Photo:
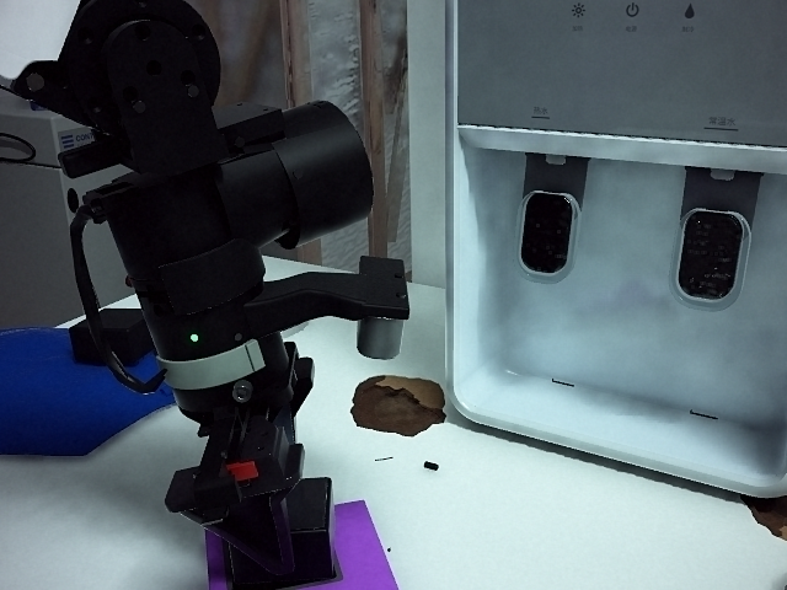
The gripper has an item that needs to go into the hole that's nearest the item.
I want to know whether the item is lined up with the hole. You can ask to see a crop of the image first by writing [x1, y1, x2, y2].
[160, 340, 410, 590]
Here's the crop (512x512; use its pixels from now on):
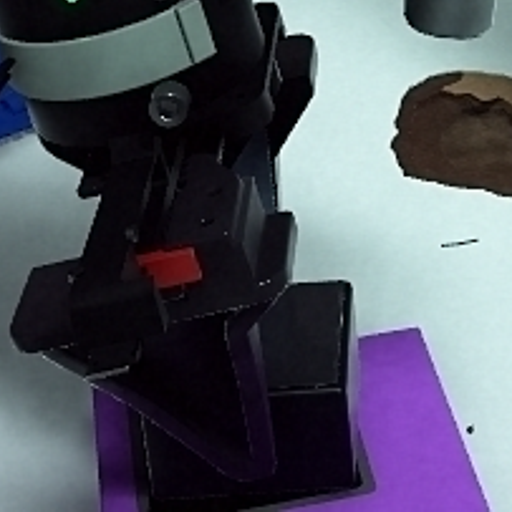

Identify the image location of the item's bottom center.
(262, 434)

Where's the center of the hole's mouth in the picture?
(246, 443)

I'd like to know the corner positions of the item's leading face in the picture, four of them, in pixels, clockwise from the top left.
(177, 383), (360, 371), (355, 490), (152, 503)

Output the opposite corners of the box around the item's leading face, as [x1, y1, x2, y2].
[152, 371, 360, 503]

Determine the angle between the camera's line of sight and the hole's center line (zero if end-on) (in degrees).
52

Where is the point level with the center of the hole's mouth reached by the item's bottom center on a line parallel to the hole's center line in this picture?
(262, 441)

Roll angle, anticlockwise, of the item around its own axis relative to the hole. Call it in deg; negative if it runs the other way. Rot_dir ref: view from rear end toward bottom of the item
-12

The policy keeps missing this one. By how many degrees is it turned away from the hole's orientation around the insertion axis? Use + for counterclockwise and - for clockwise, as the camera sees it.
-12°

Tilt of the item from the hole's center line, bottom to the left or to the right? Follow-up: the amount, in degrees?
1 degree right
